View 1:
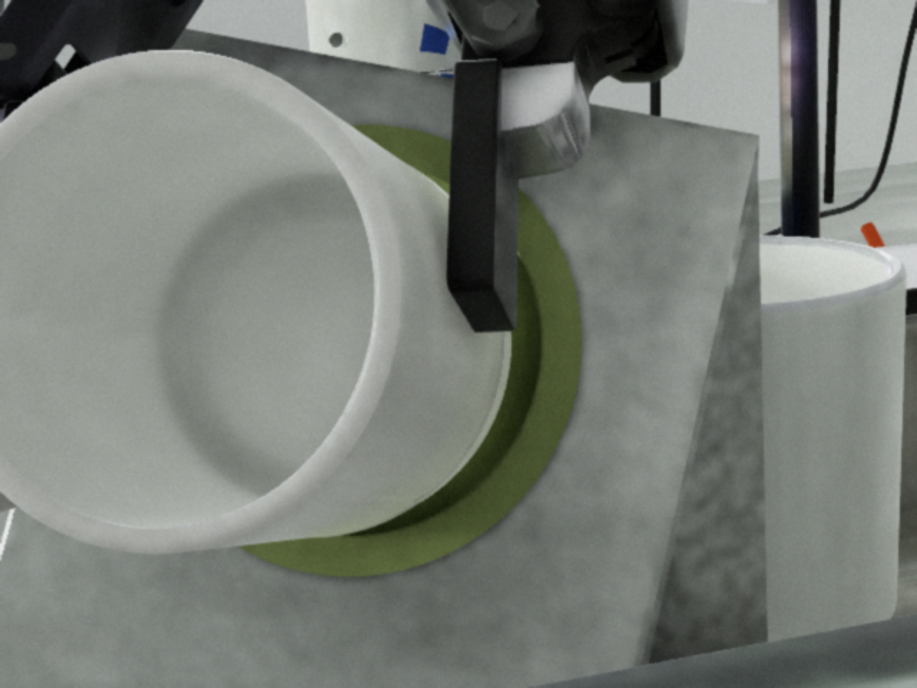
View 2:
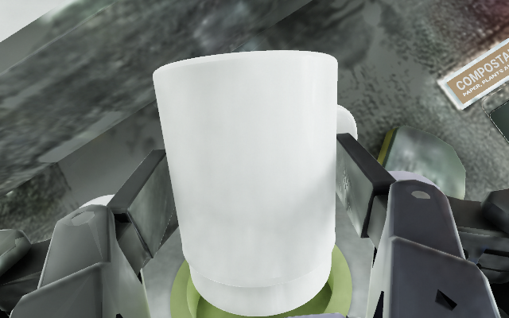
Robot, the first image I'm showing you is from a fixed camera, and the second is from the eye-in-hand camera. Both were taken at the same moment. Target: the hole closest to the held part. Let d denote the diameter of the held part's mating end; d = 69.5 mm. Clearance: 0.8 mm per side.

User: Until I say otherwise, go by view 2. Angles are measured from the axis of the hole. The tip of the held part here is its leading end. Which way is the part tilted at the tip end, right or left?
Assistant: Left

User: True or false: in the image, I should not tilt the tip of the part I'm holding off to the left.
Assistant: True

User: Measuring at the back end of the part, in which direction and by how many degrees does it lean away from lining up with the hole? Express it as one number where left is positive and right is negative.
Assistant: -4°

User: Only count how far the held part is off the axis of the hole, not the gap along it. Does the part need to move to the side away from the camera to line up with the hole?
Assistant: No

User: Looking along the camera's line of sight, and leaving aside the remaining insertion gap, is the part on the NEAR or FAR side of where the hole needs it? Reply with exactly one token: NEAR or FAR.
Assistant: FAR

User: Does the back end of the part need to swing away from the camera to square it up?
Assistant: No

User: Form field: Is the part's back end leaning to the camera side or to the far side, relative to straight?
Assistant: The back end leans 5° to the far side.

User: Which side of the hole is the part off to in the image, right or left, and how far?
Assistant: Right, 1.8 mm

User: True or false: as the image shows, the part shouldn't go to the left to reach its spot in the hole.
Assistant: False

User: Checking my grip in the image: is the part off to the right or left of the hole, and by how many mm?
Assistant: Right, 1.8 mm
